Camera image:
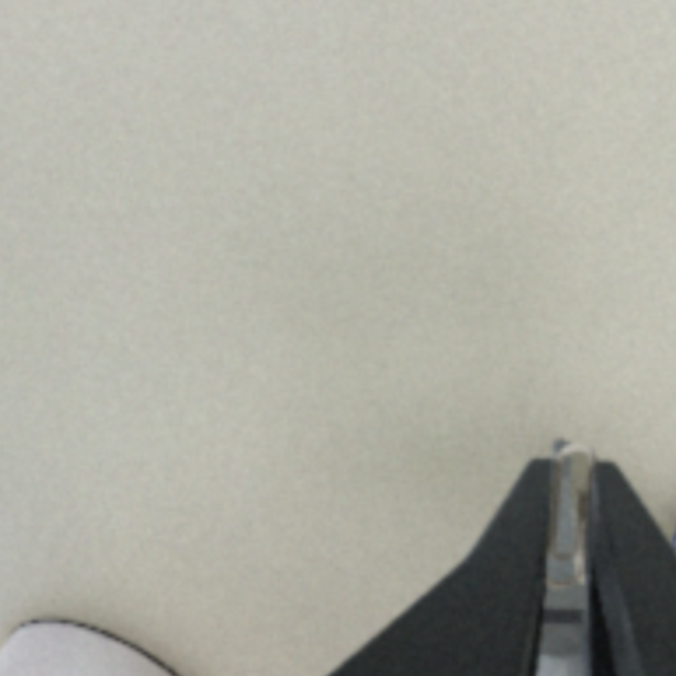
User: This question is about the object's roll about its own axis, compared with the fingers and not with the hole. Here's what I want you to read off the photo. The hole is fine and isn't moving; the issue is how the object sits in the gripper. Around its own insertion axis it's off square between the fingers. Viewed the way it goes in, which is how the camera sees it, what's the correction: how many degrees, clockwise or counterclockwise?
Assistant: 15 degrees clockwise

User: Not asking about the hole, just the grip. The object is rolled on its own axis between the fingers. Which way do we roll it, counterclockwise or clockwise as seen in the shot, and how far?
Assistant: Clockwise, 15°

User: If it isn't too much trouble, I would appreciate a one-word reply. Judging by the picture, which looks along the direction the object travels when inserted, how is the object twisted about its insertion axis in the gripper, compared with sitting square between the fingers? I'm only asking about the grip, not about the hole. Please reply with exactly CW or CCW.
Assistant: CCW

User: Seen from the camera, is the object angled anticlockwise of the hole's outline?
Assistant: Yes

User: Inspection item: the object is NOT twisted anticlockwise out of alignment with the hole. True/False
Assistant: False
